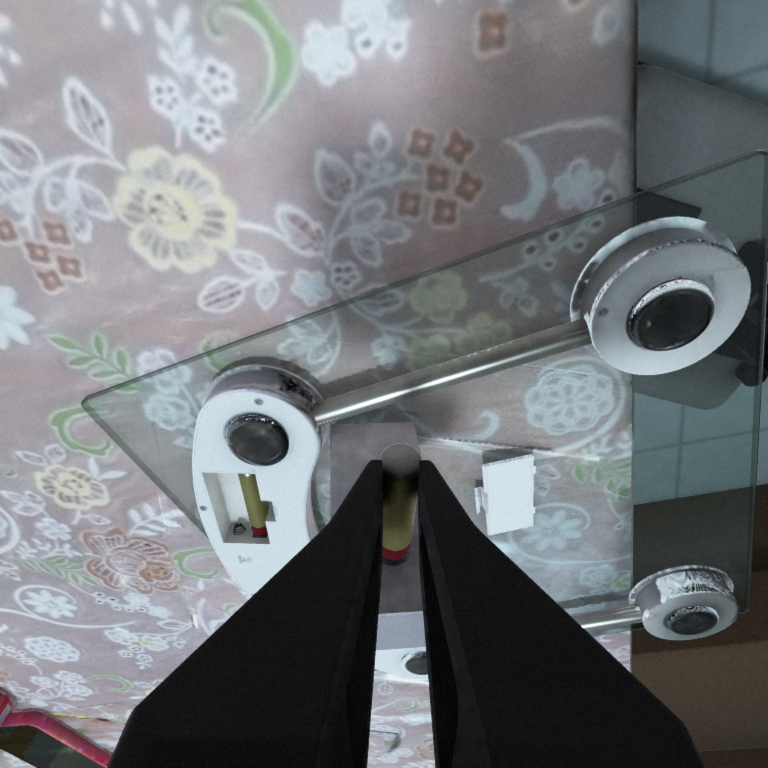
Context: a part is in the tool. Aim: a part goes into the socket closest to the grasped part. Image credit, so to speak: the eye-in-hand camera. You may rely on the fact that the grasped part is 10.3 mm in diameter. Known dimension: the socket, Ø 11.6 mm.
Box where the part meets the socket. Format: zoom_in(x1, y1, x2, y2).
zoom_in(300, 430, 490, 620)
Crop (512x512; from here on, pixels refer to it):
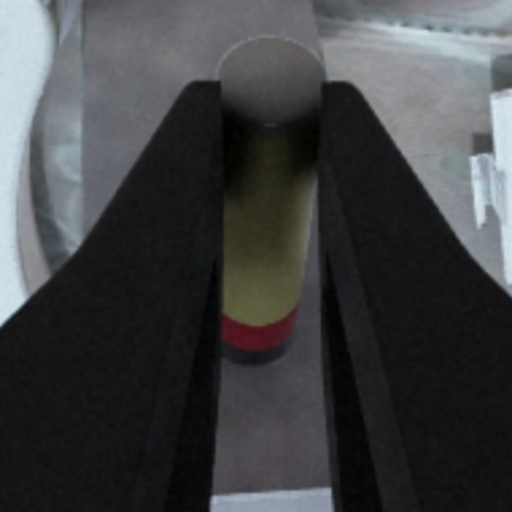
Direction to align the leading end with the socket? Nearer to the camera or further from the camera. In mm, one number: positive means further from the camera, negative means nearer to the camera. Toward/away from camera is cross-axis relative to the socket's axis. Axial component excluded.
2.3
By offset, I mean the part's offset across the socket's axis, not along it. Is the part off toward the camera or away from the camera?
toward the camera
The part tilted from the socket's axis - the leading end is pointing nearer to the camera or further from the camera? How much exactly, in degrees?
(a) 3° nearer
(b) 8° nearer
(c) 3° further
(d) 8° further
d
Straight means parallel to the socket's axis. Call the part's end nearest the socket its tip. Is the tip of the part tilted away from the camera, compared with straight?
Yes
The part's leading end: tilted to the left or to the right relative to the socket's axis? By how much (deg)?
0°
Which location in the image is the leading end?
[252, 315]
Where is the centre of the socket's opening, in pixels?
[248, 322]
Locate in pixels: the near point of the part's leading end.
[249, 355]
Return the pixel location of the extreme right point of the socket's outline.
[298, 327]
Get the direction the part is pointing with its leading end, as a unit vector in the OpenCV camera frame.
[-0.03, 0.72, 0.69]
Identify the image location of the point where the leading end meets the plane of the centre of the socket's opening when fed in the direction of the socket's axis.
[250, 339]
